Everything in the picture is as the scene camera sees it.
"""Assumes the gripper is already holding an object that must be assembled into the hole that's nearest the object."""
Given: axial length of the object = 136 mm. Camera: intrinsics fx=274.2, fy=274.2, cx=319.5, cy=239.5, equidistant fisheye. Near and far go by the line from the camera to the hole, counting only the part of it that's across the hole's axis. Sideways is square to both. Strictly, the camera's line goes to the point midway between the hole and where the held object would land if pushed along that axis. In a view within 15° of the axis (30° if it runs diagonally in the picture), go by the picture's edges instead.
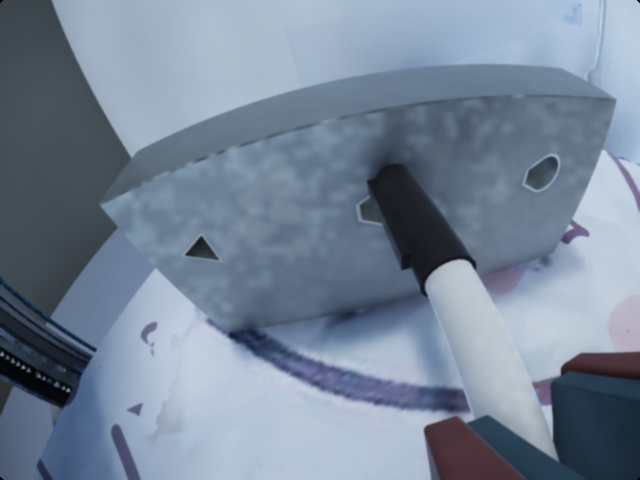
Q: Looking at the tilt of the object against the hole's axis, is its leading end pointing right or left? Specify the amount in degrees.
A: 3° left
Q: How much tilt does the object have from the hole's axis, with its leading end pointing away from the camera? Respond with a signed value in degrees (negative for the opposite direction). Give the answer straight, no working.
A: 5
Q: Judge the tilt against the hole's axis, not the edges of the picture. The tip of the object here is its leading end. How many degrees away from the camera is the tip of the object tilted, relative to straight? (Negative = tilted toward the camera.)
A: 5°
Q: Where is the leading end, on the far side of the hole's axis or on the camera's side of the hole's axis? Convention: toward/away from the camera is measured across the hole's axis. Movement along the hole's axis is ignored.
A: camera's side
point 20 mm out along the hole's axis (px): (410, 259)
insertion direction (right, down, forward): [-0.10, -0.73, 0.68]
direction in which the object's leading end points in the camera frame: [-0.10, -0.66, 0.75]
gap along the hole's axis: 2 mm
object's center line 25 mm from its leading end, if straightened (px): (422, 252)
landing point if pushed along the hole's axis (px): (386, 175)
